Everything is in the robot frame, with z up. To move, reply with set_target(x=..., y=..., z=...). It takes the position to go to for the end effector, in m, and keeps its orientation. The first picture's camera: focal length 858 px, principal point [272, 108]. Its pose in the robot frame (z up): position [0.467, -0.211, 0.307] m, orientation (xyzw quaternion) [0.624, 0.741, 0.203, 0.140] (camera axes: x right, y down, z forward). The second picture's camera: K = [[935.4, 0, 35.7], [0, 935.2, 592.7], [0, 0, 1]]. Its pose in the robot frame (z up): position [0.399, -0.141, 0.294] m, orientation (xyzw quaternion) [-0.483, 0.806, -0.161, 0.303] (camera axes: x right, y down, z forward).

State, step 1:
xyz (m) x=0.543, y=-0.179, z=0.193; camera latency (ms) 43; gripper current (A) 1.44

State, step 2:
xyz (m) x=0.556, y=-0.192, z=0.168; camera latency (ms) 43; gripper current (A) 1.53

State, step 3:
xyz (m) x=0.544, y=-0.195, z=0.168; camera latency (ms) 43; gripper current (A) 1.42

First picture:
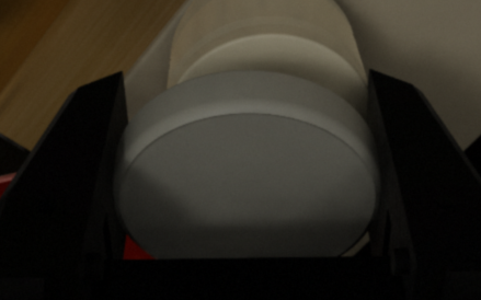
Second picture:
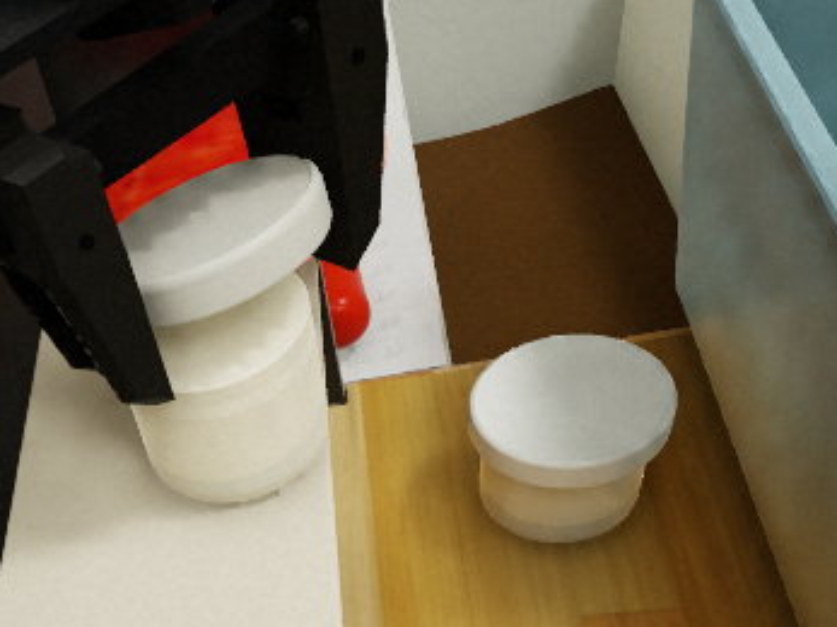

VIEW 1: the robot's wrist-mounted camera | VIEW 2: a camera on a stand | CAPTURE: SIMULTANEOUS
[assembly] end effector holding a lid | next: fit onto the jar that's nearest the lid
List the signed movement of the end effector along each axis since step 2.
x=-0.012, y=-0.003, z=0.000
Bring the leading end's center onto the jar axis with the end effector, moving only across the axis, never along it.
set_target(x=0.543, y=-0.191, z=0.168)
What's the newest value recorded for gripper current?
1.42 A
